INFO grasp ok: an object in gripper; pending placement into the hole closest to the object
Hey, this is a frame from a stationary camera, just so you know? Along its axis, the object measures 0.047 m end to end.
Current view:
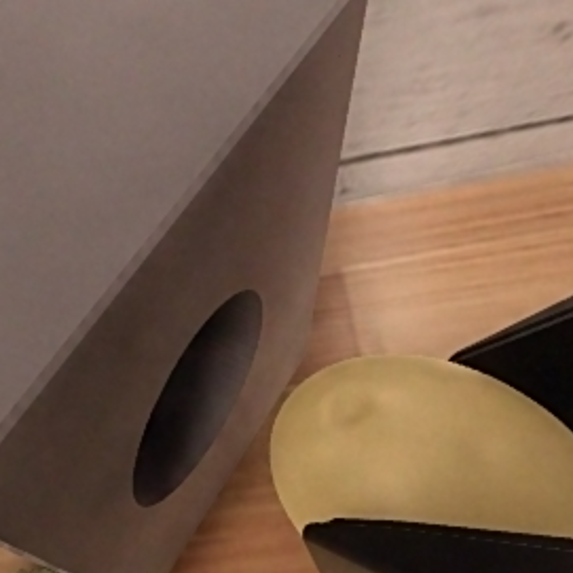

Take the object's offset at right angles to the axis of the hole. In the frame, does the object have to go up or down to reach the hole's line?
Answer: It has to go down in the frame.
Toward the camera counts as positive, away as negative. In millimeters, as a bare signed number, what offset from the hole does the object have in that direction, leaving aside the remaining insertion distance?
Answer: 3.9
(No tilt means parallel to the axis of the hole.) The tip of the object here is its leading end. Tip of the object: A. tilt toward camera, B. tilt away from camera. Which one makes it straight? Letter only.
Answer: B
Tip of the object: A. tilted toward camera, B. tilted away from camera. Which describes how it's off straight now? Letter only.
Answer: A
